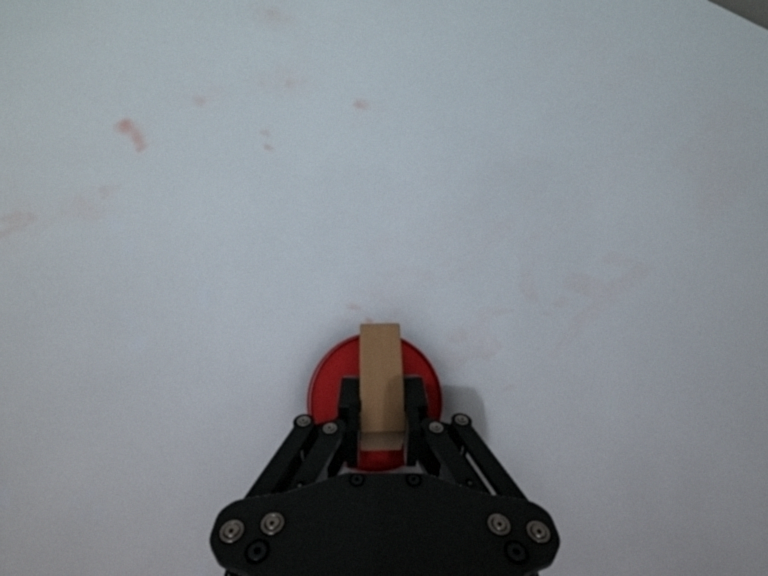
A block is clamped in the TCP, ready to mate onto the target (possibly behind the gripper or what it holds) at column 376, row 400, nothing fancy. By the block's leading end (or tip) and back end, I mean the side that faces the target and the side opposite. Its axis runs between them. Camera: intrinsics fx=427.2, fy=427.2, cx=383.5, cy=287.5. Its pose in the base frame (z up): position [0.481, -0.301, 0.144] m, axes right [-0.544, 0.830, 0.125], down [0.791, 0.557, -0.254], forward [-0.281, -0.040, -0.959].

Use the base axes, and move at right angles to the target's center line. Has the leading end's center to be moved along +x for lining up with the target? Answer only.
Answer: yes
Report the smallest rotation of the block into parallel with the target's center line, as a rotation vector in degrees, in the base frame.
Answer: [-14, 13, 0]
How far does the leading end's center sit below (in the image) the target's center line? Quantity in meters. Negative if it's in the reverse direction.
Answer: -0.001
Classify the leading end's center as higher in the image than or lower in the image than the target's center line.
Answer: higher
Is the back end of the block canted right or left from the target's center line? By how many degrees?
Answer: 5° left
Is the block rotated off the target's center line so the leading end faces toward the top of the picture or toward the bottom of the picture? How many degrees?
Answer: 19° down
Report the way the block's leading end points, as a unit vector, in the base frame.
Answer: [0.22, 0.25, -0.94]
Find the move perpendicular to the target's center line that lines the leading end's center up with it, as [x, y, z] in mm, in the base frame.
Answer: [0.7, 0.2, 0.0]
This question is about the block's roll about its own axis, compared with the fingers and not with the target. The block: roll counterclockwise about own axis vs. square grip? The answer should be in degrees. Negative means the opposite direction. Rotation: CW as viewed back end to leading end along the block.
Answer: +1
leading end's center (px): (379, 398)
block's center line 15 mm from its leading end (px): (380, 386)
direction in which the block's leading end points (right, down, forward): [-0.03, 0.55, 0.83]
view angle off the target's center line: 6°
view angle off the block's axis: 19°
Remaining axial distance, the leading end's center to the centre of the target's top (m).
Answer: Can't tell exactly from nearly end-on: roughly 0.000 to 0.015 m. A side view would help.
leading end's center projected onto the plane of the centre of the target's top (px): (377, 398)
